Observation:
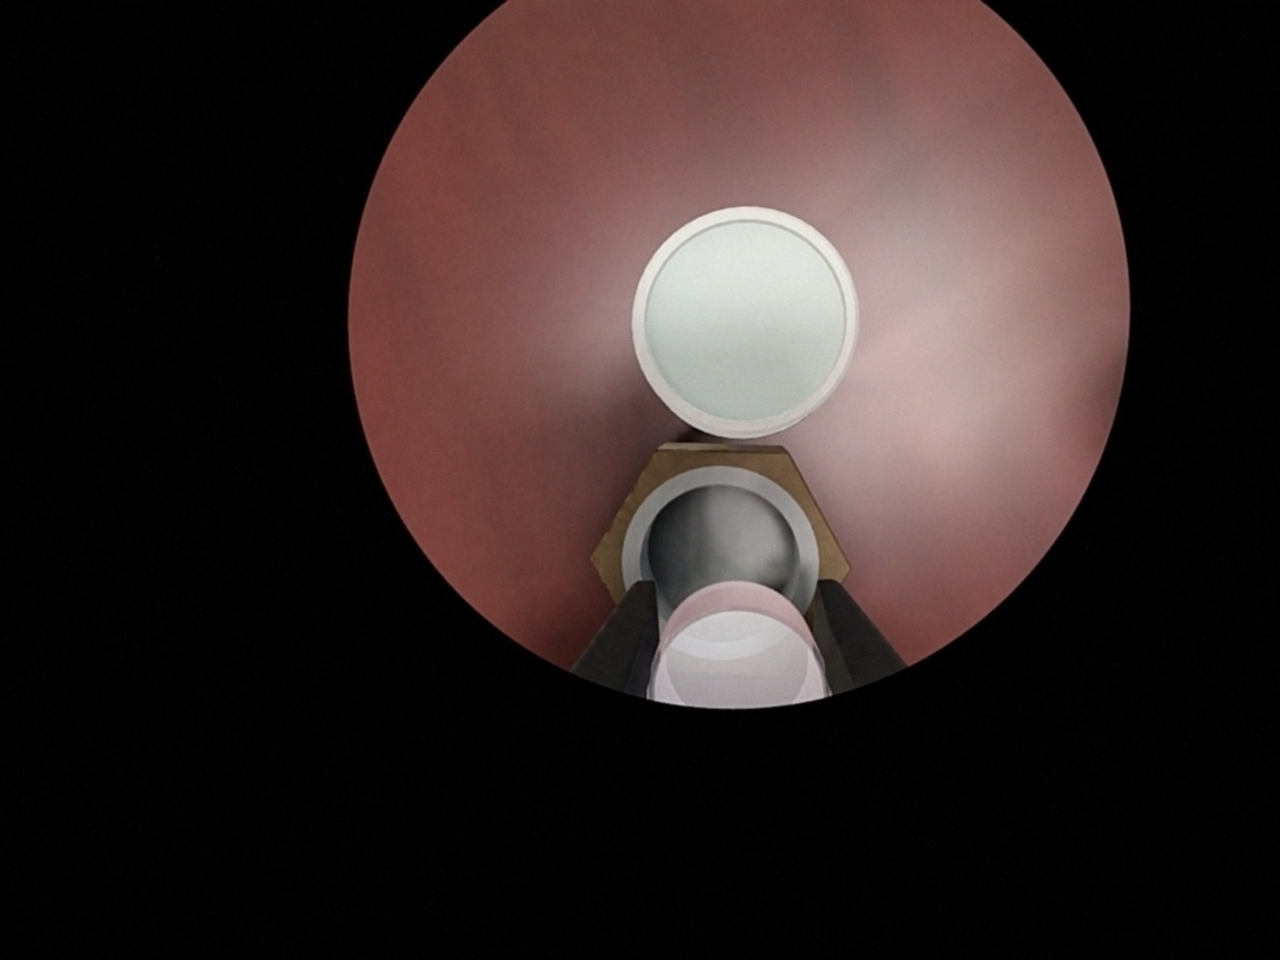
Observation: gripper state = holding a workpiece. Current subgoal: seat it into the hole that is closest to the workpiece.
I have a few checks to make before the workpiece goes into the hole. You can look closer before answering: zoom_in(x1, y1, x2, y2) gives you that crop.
zoom_in(450, 370, 1040, 960)
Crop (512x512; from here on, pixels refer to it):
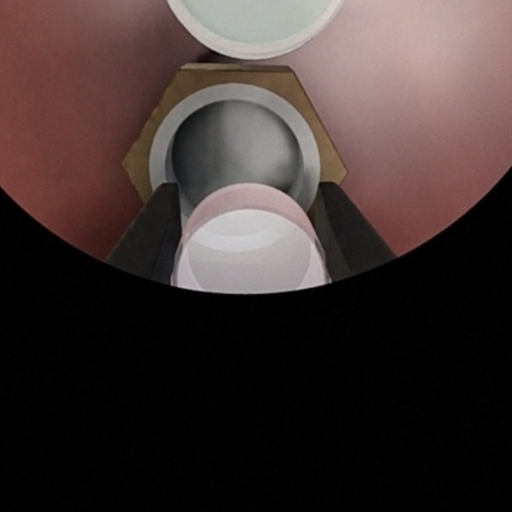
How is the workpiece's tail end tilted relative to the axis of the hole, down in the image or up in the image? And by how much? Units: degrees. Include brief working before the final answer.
Leading end at (248, 249)
20 mm back along its center line: (249, 276)
If it were straight, that would be at (248, 283)
The difference has a component of 6.6 px up in the image
At about 6.01 px/mm, that's 6.6 / 6.01 = 1.1 mm
Its tail end leans asin(1.1 / 20) = 3° that way, so its leading end points down in the image
Answer: Up, 3 degrees
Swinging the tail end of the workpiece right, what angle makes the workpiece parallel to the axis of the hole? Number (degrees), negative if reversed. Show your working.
Leading end at (248, 249)
20 mm back along its center line: (249, 276)
If it were straight, that would be at (248, 283)
The difference has a component of 1.1 px right
At about 6.19 px/mm, that's 1.1 / 6.19 = 0.2 mm
Its tail end leans asin(0.2 / 20) = 1° that way, so its leading end points left
Answer: -1
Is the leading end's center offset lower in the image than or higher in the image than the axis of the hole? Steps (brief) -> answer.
Leading end at (248, 249), hole at (233, 168)
Gap along the axis ≈ 9.4 mm
Pushed straight in, it lands at (248, 236)
Its miss has a component of 67.7 px down in the image
Scale that way ≈ 4.95 px/mm
Offset = 67.7 / 4.95 = 13.7 mm
Answer: Lower
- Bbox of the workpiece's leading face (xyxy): [182, 183, 316, 315]
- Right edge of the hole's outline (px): (304, 169)
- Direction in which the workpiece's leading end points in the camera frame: [0.09, -0.03, 1.00]
